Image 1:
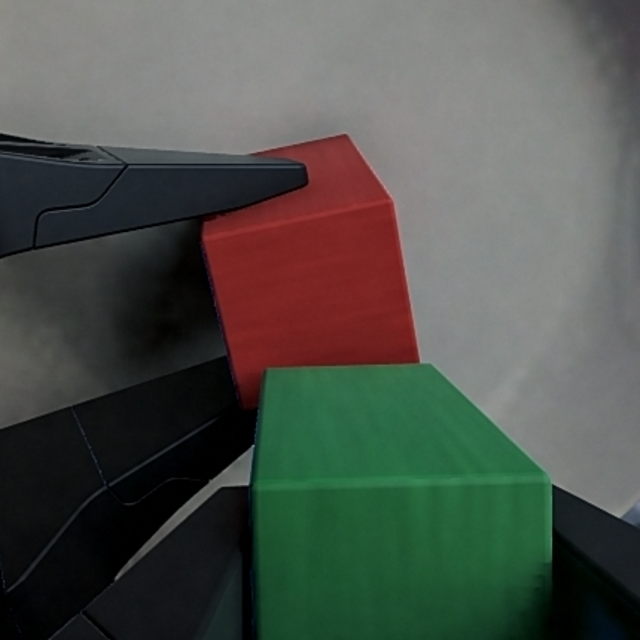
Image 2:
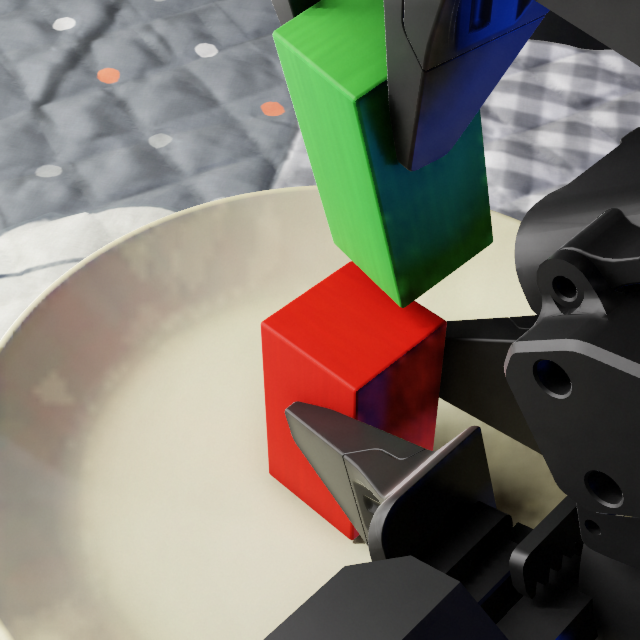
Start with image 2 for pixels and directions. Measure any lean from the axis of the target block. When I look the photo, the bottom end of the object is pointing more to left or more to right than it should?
right
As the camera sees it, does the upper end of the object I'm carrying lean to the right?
No
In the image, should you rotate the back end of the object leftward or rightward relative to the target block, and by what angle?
Rightward, 10°
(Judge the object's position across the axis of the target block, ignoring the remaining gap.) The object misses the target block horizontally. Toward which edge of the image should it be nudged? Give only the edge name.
left
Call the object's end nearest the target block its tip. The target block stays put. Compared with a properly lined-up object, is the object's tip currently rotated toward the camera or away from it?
The tip is rotated 12° away from the camera.
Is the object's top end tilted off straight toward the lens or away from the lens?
Toward the lens, 12 degrees.
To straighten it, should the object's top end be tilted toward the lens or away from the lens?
Away from the lens, 12 degrees.
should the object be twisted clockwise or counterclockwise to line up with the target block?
counterclockwise
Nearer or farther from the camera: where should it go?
nearer
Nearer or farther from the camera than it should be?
farther
